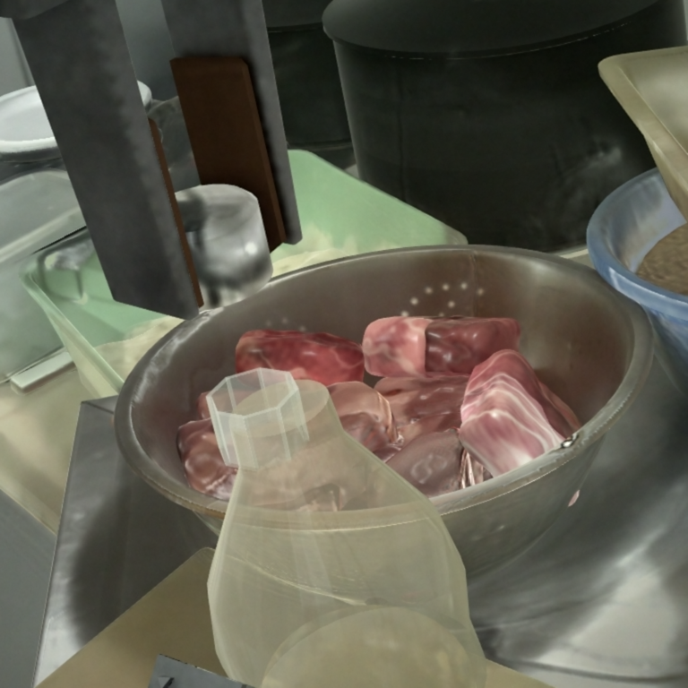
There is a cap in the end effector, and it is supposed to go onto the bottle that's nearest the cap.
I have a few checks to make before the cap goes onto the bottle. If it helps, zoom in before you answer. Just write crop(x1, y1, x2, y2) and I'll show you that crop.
crop(90, 160, 400, 470)
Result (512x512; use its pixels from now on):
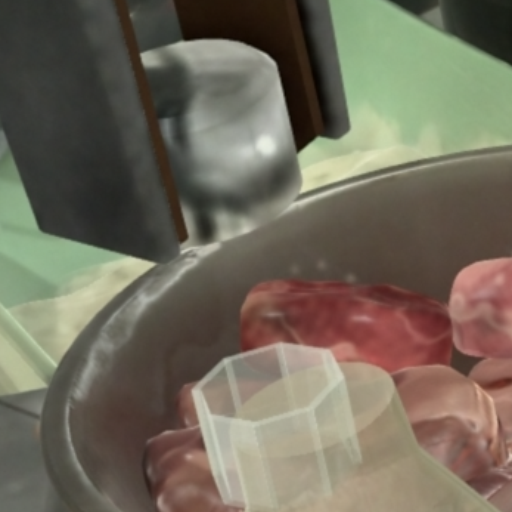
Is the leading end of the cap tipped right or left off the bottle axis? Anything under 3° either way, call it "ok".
ok
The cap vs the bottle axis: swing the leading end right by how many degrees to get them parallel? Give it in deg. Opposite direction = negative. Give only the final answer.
-1
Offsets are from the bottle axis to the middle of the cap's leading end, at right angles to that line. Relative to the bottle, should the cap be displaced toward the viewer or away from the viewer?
Toward the viewer
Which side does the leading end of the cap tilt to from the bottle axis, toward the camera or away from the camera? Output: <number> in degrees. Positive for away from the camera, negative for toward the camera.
0
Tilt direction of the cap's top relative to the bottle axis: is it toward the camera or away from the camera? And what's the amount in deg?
0°
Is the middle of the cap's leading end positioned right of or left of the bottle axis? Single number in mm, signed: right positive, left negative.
-3
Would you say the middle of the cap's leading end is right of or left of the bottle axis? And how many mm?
left, 3 mm
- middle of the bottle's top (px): [266, 383]
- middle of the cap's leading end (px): [205, 197]
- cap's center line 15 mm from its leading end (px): [182, 109]
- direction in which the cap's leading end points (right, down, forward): [0.18, 0.85, 0.50]
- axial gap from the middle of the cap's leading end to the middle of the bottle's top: 33 mm
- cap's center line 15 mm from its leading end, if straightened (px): [184, 108]
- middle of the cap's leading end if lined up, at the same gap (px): [223, 200]
